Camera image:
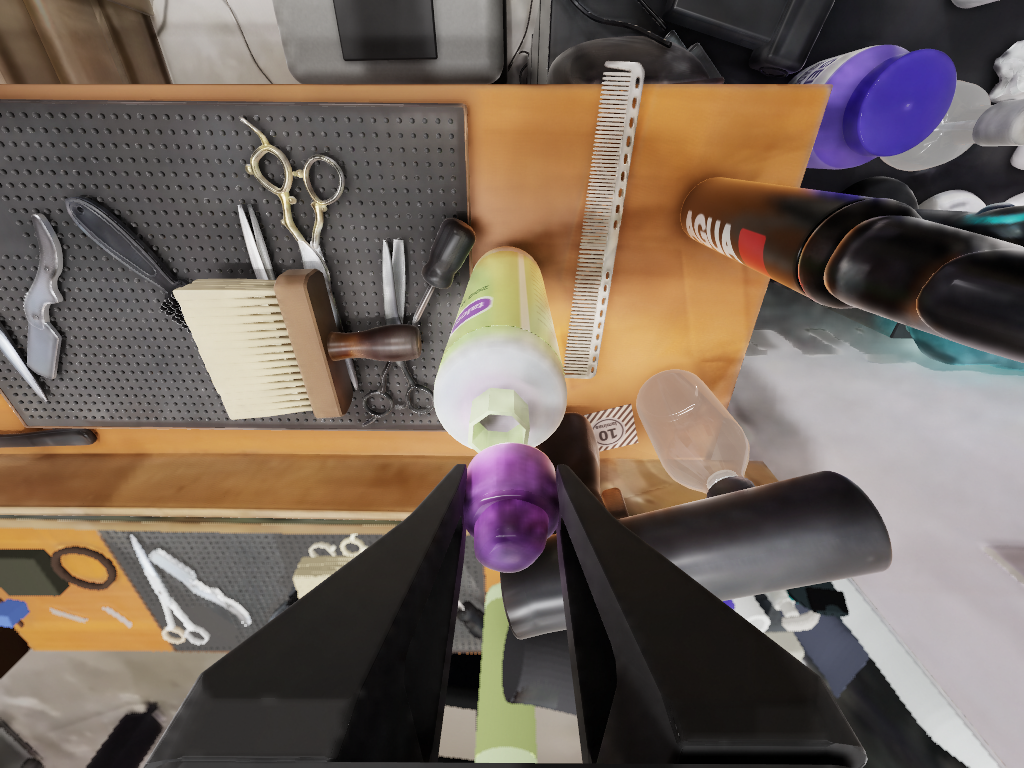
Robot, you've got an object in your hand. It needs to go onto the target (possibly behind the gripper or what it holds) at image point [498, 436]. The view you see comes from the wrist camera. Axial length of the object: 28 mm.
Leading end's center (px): [510, 474]
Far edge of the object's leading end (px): [509, 503]
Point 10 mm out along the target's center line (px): [497, 455]
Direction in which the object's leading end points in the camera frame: [-0.01, -0.55, 0.83]
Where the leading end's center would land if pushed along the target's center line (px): [511, 440]
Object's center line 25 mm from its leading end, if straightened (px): [510, 541]
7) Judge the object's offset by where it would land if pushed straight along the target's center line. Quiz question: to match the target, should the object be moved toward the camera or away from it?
Toward it
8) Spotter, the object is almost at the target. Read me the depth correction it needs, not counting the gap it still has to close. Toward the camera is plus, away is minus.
+2 mm
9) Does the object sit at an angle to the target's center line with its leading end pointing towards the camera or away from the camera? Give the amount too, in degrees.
Towards, 3°
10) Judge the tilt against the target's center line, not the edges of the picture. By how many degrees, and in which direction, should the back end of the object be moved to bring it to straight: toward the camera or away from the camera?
3°, toward the camera
